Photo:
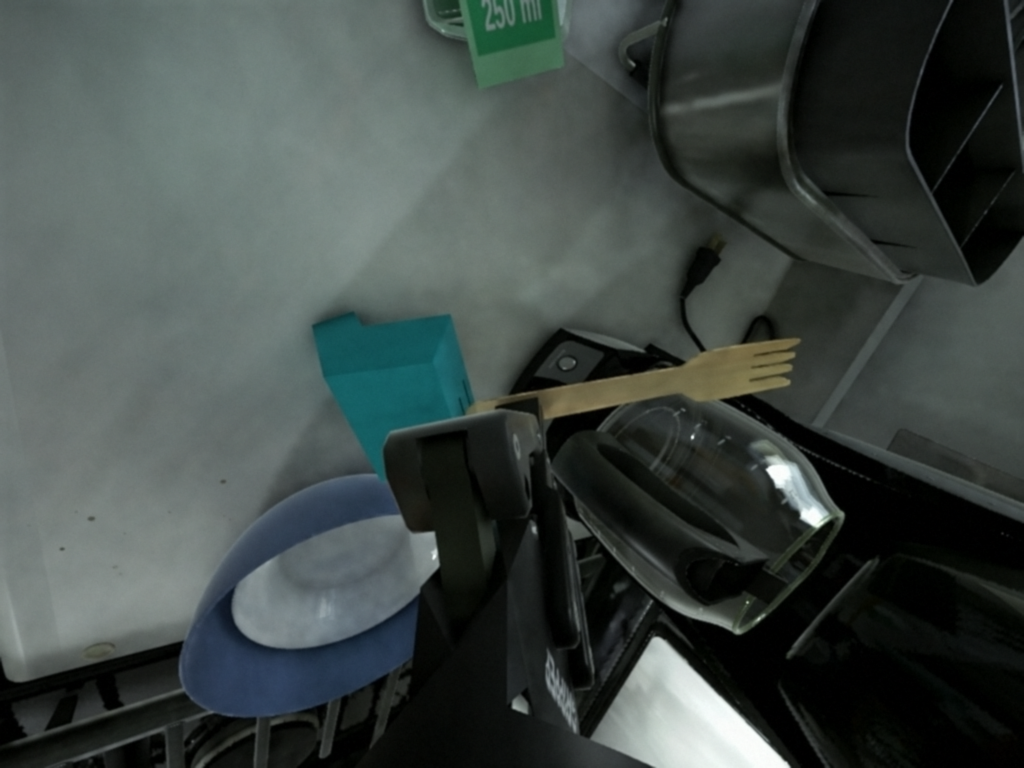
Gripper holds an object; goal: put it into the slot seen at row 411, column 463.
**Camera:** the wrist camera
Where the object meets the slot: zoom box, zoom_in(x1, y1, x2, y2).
zoom_in(440, 330, 590, 480)
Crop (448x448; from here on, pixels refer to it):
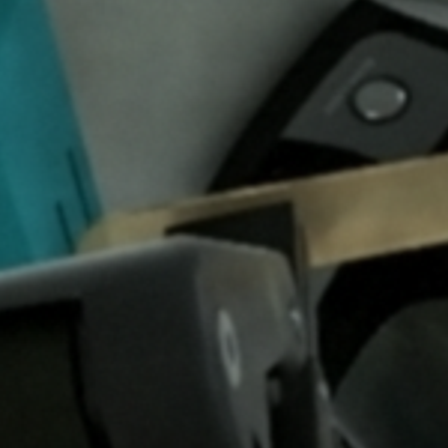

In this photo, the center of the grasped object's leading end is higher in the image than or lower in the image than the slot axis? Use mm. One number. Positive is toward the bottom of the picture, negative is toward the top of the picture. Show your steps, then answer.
Leading end at (75, 266), slot at (69, 243)
Gap along the axis ≈ 1.9 mm
Pushed straight in, it lands at (64, 267)
Its miss has a component of 24.1 px toward the bottom of the picture
Scale that way ≈ 5.88 px/mm
Offset = 24.1 / 5.88 = 4.1 mm
Answer: 4.1

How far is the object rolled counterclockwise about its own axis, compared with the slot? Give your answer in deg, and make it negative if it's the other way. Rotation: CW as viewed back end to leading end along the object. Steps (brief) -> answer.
Across its leading end, its midline runs from (68, 243) to (82, 289)
Matched to the slot, that would run from (68, 244) to (82, 287)
So it's rolled about 5° clockwise
Answer: -5
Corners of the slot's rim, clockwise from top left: (58, 197), (82, 276), (80, 286), (56, 207)
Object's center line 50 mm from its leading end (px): (370, 214)
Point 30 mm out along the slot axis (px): (241, 223)
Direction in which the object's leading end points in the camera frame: [-0.98, 0.18, 0.04]
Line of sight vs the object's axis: 80°
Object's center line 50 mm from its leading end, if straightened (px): (374, 232)
